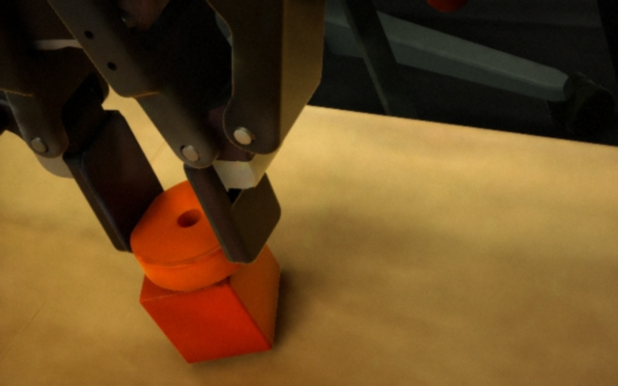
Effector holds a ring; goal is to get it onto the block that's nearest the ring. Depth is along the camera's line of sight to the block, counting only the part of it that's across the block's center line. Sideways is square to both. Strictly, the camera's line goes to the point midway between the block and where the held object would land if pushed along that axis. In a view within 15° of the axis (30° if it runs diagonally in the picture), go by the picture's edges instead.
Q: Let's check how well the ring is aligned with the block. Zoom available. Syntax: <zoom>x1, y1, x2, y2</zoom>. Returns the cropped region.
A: <zoom>80, 140, 300, 360</zoom>
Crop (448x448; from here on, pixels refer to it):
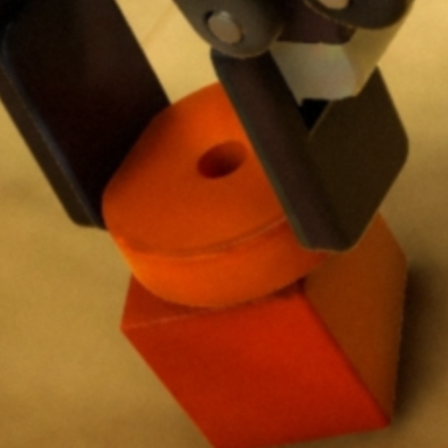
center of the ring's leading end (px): (251, 210)
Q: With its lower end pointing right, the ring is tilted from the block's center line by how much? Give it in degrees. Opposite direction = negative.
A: -4
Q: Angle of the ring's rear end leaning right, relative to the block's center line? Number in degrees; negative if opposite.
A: 4
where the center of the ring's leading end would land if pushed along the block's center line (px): (256, 218)
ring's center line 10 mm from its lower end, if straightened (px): (221, 164)
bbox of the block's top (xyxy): [115, 116, 325, 330]
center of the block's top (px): (223, 220)
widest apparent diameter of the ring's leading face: 266 px
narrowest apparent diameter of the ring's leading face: 164 px
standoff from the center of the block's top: 1.8 mm
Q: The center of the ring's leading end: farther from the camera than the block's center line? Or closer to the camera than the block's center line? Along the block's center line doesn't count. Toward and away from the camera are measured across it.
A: closer
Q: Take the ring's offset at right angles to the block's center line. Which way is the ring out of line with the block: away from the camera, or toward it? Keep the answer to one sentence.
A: It is out of line toward the camera.
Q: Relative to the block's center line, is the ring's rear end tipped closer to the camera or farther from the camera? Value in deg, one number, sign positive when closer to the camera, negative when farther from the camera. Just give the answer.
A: -3
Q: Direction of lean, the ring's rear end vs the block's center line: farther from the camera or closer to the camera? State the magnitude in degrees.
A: 3 degrees farther
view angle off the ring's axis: 52 degrees
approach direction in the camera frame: [0.35, 0.66, 0.67]
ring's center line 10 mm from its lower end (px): (224, 160)
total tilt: 5 degrees
